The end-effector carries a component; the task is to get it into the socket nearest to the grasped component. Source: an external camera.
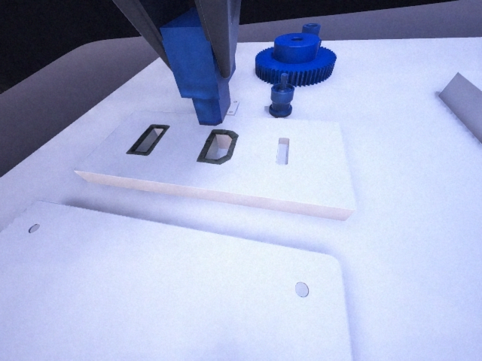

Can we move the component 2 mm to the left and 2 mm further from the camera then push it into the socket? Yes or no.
Yes. It's already straight, so go ahead.
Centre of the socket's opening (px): [219, 145]
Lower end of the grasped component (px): [216, 112]
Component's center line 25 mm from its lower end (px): [200, 24]
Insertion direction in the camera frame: [0.07, 0.61, 0.79]
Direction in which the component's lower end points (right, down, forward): [0.06, 0.60, 0.80]
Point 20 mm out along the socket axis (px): [210, 104]
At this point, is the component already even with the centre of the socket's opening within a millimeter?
No
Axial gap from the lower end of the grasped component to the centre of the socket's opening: 18 mm
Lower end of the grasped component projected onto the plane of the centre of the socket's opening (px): [223, 148]
